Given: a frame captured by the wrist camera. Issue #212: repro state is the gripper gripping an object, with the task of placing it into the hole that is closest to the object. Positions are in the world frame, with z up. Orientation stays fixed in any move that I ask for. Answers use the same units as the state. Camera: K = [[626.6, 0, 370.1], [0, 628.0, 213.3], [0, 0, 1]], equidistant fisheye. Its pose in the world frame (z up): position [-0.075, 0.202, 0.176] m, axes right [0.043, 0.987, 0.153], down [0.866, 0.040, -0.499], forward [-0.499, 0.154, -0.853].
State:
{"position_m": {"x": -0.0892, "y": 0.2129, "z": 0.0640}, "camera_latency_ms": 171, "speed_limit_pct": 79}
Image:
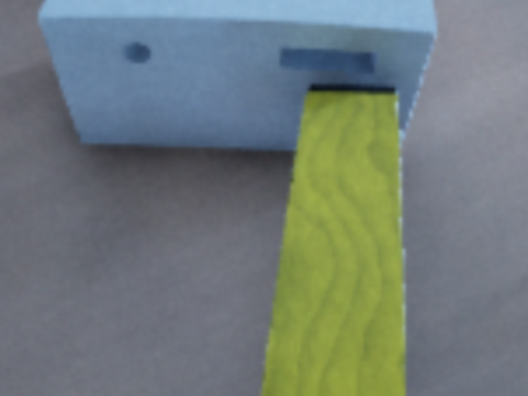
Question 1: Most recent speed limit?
79%
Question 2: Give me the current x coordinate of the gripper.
-0.0892 m
